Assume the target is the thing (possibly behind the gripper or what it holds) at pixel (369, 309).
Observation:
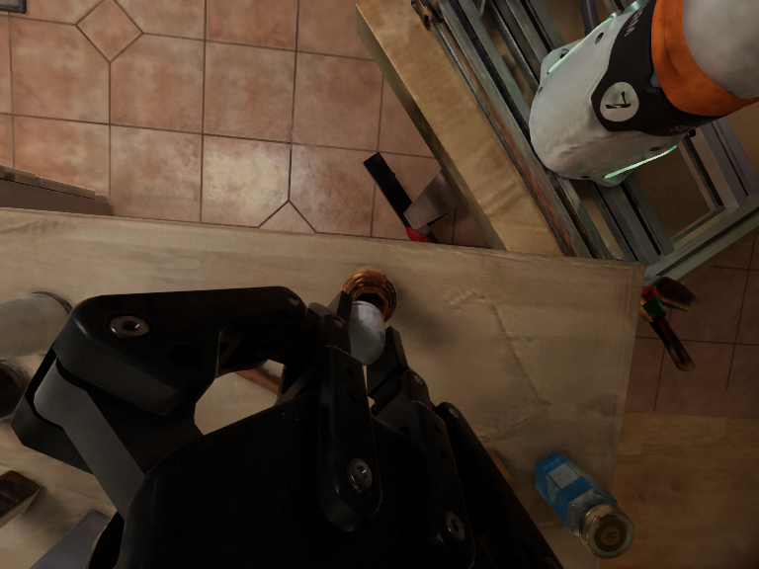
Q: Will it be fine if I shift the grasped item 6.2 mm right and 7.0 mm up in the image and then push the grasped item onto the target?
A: No. Swing the grasped item's rear end 14° up in the image, pivoting on its leading end. Then make that move, and push it straight on.
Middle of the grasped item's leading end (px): (358, 325)
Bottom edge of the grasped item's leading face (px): (358, 348)
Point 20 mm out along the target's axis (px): (369, 316)
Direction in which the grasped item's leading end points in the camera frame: [-0.05, -0.33, 0.94]
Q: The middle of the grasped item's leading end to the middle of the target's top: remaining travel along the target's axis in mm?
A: Hard to tell when looking along the axis: probably 3 to 20 mm. A look from the side would help.
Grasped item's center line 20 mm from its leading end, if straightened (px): (357, 334)
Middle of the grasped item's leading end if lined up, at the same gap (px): (369, 312)
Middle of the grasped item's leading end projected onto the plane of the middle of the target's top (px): (358, 321)
